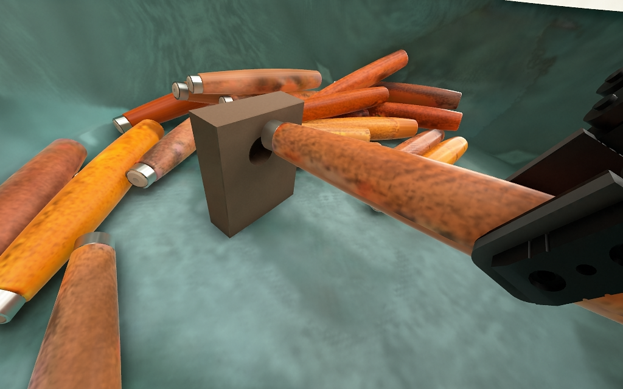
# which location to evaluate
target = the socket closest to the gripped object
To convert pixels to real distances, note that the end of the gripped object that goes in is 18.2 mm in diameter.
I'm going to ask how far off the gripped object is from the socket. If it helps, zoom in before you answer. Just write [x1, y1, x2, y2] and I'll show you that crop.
[230, 50, 390, 210]
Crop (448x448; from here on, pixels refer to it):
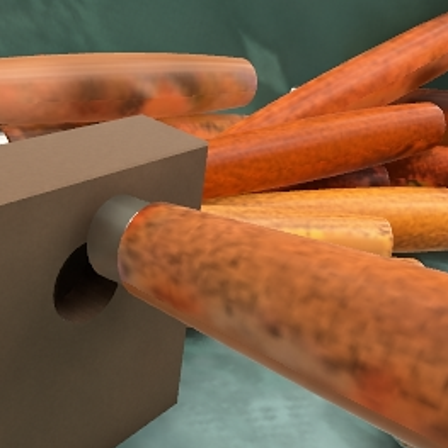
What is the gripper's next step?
Tilt the gripped object's back end 4.6° down in the image and 3.8° farther from the camera, pivoting on its leading end. Shift the gripped object 11.3 mm down in the image and 2.5 mm farther from the camera. Then guide it straight in.
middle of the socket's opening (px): (88, 282)
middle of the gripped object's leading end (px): (112, 234)
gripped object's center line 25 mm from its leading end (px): (205, 271)
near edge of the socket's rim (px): (60, 268)
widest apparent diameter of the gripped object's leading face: 83 px
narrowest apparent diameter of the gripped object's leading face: 56 px
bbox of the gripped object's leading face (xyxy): [81, 193, 141, 274]
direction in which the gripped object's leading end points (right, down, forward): [-0.79, -0.40, 0.46]
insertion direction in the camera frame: [-0.78, -0.48, 0.39]
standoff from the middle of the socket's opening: 1.8 mm
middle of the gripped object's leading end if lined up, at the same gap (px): (94, 285)
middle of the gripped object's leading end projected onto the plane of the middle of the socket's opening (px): (106, 231)
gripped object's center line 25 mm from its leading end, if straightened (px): (204, 283)
